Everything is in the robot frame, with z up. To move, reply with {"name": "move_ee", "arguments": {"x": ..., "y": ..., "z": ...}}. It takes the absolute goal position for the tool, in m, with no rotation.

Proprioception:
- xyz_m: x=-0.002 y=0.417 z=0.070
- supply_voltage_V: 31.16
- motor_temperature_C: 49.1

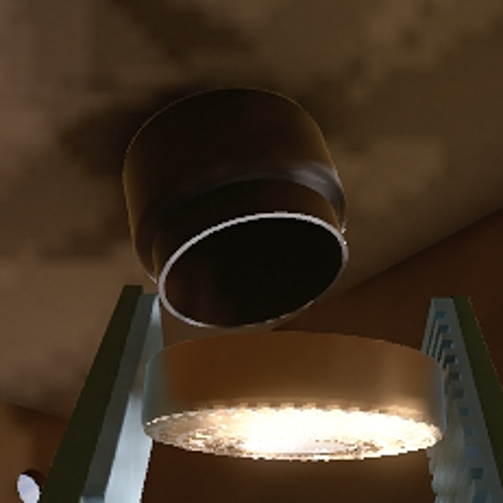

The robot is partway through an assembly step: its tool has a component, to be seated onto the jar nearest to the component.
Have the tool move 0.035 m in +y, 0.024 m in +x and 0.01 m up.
{"name": "move_ee", "arguments": {"x": 0.022, "y": 0.452, "z": 0.080}}
